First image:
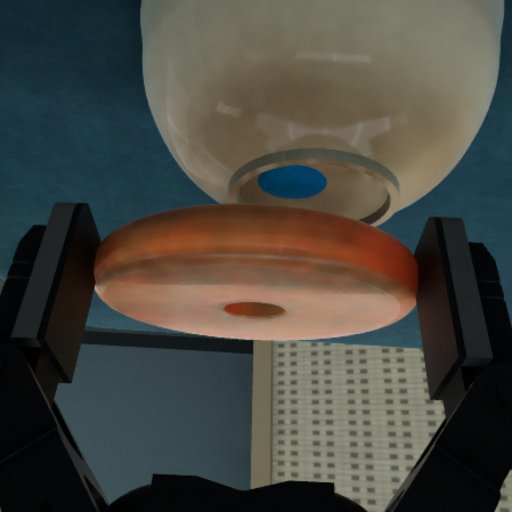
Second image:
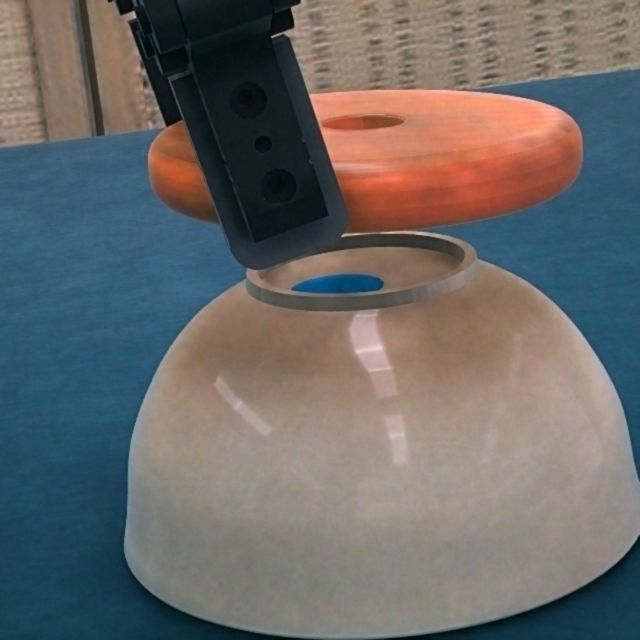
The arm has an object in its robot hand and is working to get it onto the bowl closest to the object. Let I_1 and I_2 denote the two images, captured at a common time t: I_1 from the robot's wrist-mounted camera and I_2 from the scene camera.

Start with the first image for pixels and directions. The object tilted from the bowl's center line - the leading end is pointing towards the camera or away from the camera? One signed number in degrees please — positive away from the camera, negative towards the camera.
-3
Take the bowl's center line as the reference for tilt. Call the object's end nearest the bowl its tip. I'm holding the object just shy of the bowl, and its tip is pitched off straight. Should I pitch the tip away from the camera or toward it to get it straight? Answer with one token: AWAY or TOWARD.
AWAY
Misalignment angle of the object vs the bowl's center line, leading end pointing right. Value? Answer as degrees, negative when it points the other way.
-1
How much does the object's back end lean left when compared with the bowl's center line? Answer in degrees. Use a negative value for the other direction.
-1
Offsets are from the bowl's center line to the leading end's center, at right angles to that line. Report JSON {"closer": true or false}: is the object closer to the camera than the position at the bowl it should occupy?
{"closer": true}
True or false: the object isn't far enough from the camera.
True
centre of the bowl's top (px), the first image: x=312, y=204
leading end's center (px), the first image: x=256, y=263
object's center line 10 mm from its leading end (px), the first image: x=255, y=297
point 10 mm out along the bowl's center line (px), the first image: x=311, y=234
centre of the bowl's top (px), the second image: x=360, y=261
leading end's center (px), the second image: x=366, y=187
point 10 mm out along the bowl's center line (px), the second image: x=357, y=217
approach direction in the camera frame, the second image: [0.09, 0.95, 0.30]
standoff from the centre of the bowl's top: 20.1 mm
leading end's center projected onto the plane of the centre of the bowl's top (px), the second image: x=373, y=280
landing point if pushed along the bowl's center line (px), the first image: x=260, y=200
